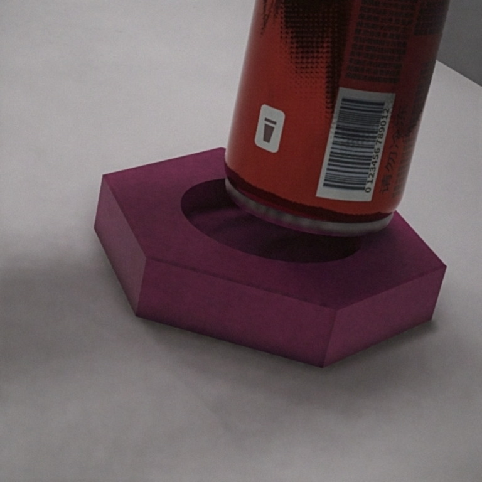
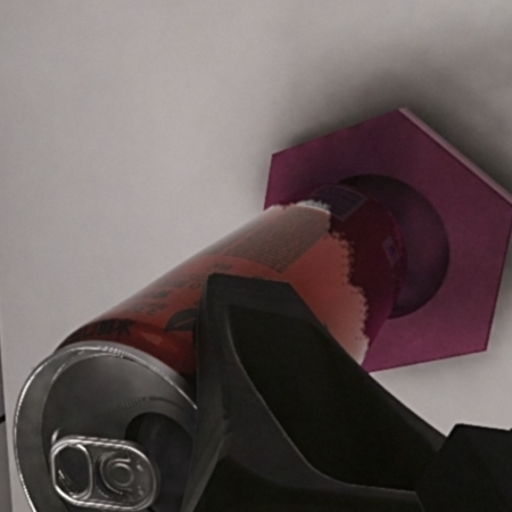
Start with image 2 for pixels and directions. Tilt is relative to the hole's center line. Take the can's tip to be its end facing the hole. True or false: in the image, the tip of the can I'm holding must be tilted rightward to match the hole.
False
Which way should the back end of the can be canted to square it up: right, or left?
It should be canted right.
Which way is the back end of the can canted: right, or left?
It's canted left.
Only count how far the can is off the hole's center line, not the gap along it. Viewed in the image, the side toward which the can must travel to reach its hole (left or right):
Right
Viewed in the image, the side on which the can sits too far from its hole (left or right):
Left
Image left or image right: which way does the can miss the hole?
Image left
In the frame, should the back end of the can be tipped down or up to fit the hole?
up
